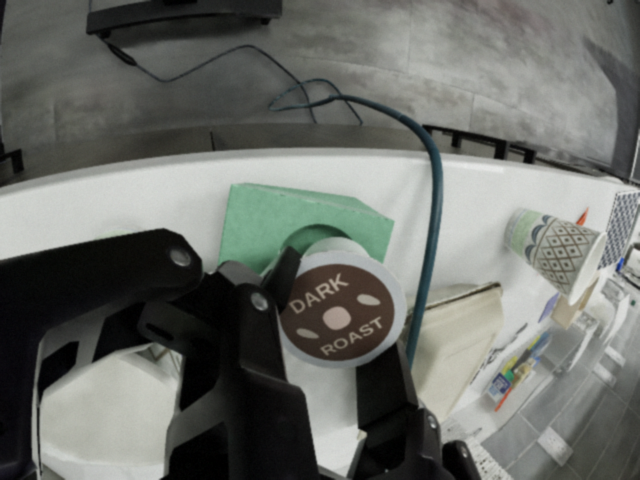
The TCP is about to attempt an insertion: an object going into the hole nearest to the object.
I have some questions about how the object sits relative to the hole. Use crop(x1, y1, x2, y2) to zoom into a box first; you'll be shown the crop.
crop(260, 170, 470, 380)
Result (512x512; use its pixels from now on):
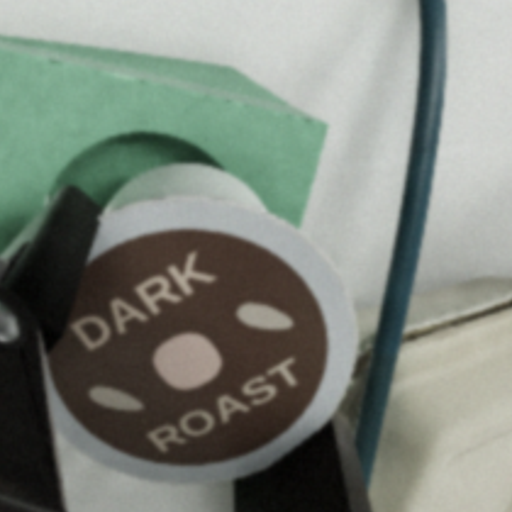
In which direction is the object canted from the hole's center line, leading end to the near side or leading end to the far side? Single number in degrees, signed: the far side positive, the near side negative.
-3
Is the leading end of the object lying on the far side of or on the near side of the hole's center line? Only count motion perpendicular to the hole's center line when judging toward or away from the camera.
Far side
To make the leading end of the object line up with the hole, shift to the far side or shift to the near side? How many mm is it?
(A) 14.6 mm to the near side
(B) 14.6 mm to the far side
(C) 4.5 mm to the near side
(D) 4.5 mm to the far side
C
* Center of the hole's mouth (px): (143, 232)
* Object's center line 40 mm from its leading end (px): (186, 346)
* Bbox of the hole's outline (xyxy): [41, 132, 244, 324]
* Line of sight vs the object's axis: 23°
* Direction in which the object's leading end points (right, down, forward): [0.05, -0.28, 0.96]
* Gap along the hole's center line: 2.3 mm
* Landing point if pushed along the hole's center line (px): (184, 244)
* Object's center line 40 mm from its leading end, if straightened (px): (210, 328)
